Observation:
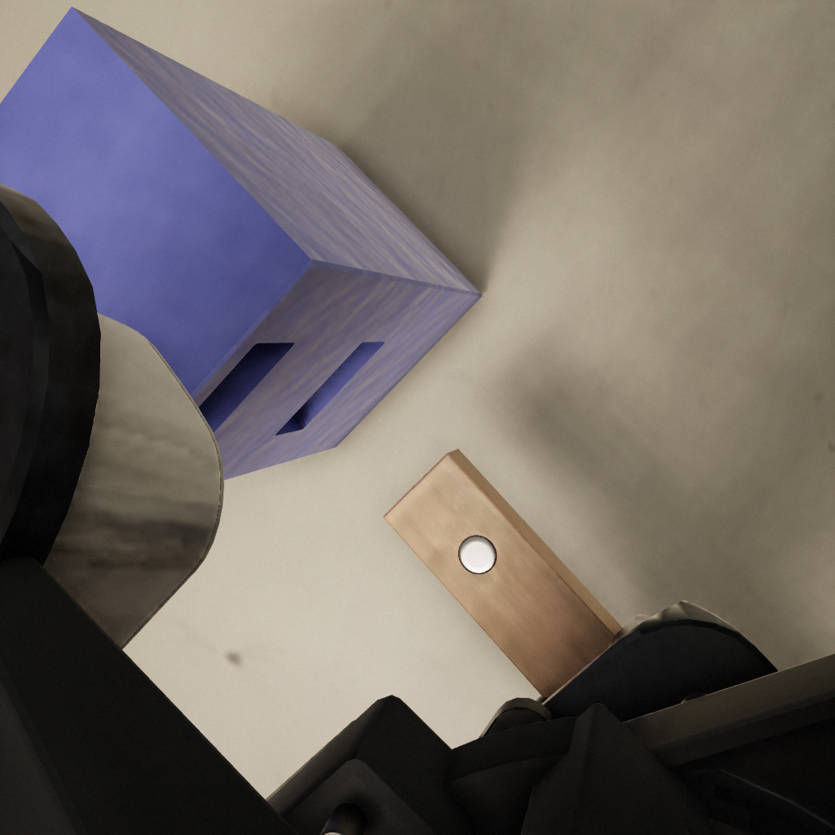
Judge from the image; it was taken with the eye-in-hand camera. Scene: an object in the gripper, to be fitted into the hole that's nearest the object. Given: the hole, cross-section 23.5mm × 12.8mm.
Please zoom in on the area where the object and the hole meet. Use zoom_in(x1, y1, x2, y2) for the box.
zoom_in(230, 170, 750, 690)
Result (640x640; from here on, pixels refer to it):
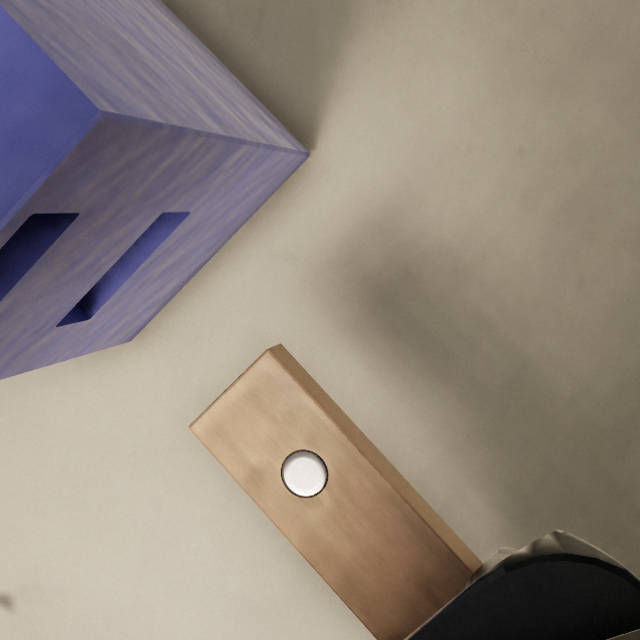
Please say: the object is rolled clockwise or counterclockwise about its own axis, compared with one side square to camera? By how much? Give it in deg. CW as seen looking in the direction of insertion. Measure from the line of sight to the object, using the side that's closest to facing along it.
19 degrees counterclockwise
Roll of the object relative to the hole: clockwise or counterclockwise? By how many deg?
1 degree counterclockwise
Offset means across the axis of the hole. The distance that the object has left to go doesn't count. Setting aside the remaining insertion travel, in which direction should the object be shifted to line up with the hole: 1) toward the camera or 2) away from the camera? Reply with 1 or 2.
1
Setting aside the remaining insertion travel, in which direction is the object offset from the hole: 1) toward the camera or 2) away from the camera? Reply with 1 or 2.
2
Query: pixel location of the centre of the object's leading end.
(233, 384)
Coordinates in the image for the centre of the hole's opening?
(124, 268)
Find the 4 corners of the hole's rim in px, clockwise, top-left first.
(162, 212), (191, 211), (89, 319), (54, 327)
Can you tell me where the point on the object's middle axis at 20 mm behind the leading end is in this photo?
(324, 483)
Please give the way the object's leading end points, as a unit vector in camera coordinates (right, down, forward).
[-0.67, -0.73, 0.15]
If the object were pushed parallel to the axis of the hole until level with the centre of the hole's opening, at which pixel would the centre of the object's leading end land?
(133, 276)
